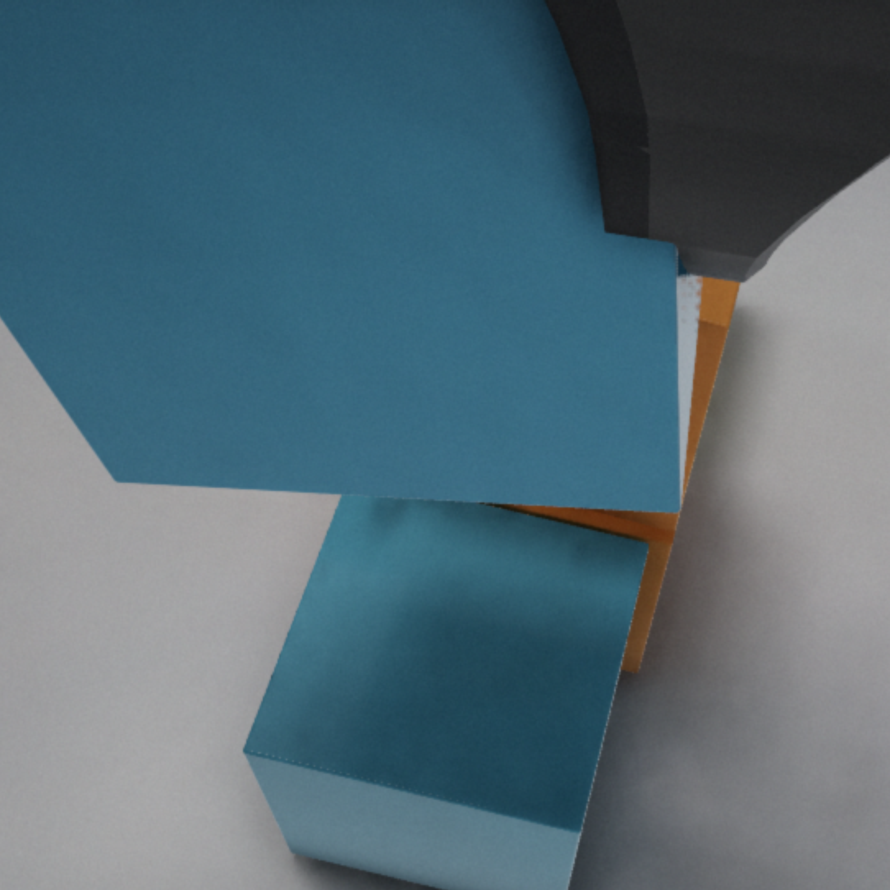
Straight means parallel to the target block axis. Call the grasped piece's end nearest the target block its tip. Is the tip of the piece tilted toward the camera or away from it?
toward
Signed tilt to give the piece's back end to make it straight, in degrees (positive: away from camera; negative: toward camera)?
-3°
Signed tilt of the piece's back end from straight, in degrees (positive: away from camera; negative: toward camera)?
+3°
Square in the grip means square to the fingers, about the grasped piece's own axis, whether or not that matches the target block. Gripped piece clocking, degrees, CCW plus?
+6°
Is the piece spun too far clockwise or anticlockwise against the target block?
anticlockwise
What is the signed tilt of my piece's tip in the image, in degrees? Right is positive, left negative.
8°
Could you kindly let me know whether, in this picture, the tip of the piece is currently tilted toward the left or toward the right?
The tip is tilted toward the right.
